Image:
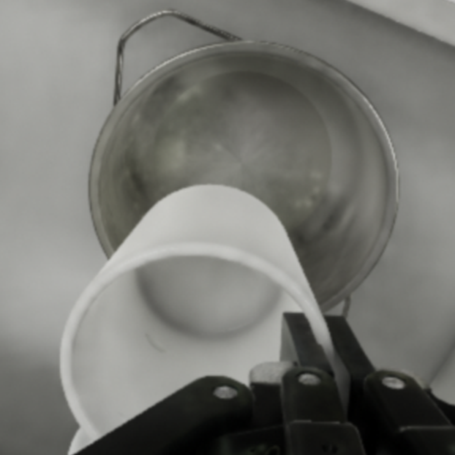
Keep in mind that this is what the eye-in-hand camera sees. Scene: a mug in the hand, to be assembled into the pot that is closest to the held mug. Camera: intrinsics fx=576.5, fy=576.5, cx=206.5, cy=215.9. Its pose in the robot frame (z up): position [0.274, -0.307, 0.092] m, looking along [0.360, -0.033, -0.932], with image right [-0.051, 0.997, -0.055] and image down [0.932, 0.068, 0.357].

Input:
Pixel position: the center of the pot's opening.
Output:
(241, 202)
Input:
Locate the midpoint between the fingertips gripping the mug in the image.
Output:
(311, 343)
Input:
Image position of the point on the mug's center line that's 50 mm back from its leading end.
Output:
(203, 318)
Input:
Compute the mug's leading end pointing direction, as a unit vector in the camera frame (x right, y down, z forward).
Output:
[0.05, -0.27, 0.96]
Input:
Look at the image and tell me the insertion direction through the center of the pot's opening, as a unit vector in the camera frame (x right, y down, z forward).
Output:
[0.05, -0.36, 0.93]
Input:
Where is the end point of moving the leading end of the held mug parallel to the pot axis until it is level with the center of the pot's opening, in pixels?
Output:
(211, 258)
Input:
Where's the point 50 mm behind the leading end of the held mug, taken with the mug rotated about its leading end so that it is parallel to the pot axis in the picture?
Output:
(203, 331)
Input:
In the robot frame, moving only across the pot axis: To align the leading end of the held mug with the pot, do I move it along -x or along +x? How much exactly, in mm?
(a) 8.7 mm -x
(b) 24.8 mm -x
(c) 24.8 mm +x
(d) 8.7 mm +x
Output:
b
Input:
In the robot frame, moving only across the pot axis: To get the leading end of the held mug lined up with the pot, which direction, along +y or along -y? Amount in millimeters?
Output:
+y, 10.4 mm
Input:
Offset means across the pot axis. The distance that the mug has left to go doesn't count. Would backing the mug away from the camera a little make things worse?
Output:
Yes
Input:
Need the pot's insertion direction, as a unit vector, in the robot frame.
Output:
[0.00, 0.00, -1.00]
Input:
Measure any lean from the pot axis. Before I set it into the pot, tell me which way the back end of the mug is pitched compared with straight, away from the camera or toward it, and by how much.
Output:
Toward the camera by 5.4°
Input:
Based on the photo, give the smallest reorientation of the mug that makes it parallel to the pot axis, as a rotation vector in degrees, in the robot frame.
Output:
[0, 5, 0]
